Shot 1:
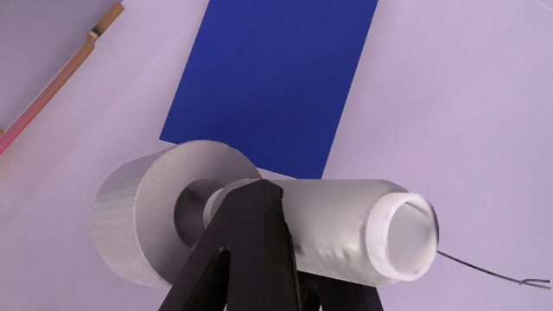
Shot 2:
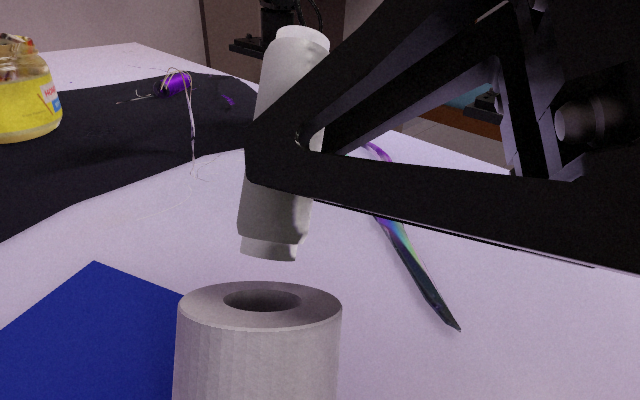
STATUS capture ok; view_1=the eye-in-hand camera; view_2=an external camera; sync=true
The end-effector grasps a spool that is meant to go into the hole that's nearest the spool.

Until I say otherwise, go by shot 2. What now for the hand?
Tilt the spool's rear end 6° to the left, pivoting on its leading end. Then guide it straight in.
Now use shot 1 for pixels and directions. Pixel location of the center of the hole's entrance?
(208, 215)
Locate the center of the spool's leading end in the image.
(228, 216)
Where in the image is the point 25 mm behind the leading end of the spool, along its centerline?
(289, 222)
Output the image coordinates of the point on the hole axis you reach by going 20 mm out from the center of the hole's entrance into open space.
(247, 212)
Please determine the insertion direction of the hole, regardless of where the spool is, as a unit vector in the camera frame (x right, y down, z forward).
[-0.55, 0.13, 0.82]
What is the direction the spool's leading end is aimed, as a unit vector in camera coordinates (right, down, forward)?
[-0.59, 0.03, 0.81]
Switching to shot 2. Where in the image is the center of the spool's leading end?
(267, 256)
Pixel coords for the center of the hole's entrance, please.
(263, 299)
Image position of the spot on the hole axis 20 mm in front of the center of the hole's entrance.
(268, 222)
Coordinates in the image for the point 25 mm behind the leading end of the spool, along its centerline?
(283, 161)
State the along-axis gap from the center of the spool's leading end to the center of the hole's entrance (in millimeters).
11.3
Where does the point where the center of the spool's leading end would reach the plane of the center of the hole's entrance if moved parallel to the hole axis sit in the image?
(264, 299)
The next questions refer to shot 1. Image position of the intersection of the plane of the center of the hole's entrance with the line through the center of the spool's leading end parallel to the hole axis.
(207, 217)
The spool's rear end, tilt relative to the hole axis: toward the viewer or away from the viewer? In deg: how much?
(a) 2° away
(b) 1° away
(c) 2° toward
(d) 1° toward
a
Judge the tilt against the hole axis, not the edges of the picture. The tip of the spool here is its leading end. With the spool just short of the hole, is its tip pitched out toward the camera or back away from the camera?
Out toward the camera
